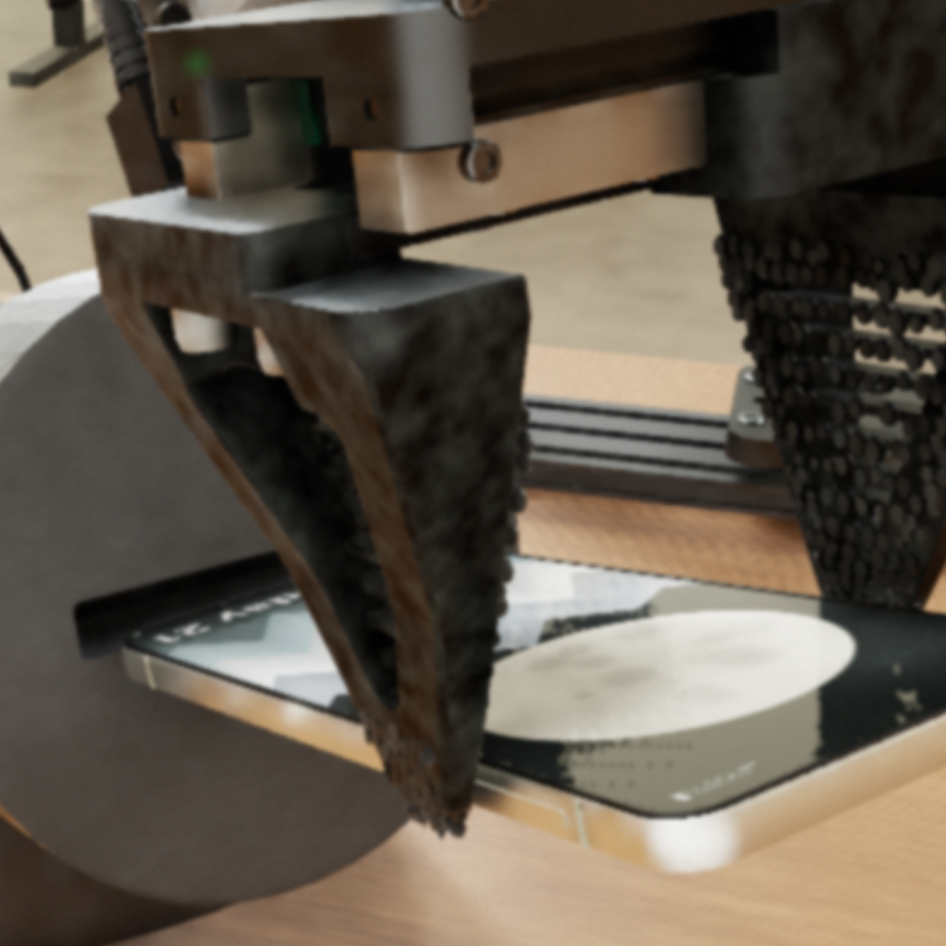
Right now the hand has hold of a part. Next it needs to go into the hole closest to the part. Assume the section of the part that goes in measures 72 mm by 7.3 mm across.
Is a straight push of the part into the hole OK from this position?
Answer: Not yet. Roll the part 2 degrees clockwise, as seen from its rear end. Move the part 2 mm toward the top of the picture. Then guide it straight in.
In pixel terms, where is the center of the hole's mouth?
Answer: [248, 586]
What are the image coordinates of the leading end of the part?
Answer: [274, 604]
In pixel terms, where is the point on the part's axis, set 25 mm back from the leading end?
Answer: [335, 619]
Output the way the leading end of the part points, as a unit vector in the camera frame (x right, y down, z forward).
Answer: [-0.44, -0.11, 0.89]
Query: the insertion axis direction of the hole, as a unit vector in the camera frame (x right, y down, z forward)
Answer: [-0.44, -0.13, 0.89]
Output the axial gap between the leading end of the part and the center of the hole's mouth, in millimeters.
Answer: 13
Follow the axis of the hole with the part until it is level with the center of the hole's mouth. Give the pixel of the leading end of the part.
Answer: [246, 596]
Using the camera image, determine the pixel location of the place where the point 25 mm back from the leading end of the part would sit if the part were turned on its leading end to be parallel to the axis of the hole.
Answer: [334, 621]
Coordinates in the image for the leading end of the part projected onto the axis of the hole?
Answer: [277, 594]
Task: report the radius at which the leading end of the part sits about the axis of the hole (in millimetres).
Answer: 2
